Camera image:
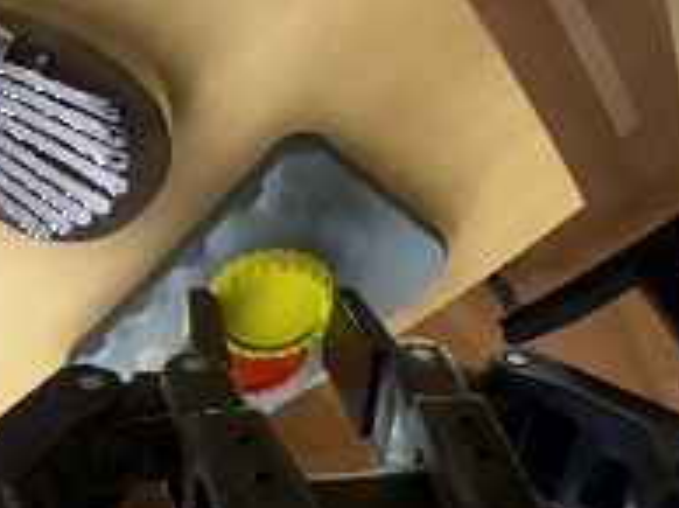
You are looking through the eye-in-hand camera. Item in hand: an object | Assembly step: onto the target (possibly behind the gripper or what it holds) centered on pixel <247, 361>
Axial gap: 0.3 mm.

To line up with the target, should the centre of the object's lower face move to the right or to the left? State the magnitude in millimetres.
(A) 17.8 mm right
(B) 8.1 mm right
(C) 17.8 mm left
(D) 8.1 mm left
D
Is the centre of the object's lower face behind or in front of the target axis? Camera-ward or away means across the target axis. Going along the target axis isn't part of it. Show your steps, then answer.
Leading end at [270, 298], target at [247, 361]
Gap along the axis ≈ 0.3 mm
Pushed straight on, it lands at [269, 297]
Its miss has a component of 59.1 px toward the viewer
Scale that way ≈ 2.67 px/mm
Offset = 59.1 / 2.67 = 22.1 mm
Answer: in front
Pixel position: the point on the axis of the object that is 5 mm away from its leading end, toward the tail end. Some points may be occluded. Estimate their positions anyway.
[272, 312]
